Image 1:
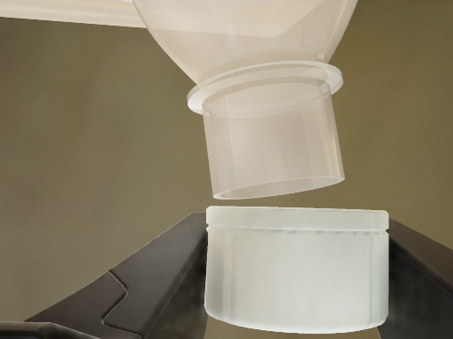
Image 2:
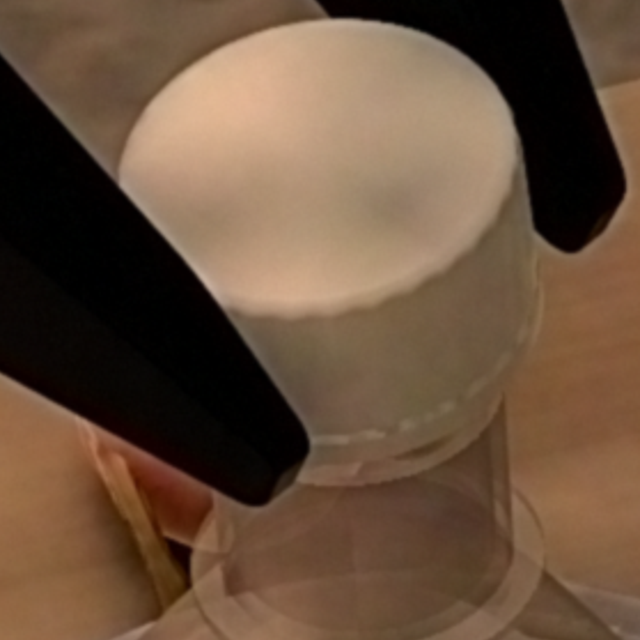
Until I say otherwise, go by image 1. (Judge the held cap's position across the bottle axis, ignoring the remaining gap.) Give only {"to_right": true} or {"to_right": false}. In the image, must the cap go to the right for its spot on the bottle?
{"to_right": false}
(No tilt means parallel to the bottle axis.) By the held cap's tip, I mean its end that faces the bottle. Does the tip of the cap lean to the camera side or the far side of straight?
It leans to the camera side, by 3.9°.
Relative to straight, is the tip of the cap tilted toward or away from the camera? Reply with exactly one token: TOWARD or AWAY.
TOWARD
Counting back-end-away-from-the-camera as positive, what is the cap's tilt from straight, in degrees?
3.9 degrees
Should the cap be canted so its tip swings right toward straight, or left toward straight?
Left
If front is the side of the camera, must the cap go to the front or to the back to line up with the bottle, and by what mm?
To the back, 2.6 mm.
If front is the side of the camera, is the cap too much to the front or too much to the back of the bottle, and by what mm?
Too much to the front, 2.6 mm.
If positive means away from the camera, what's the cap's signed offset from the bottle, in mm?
-2.6 mm
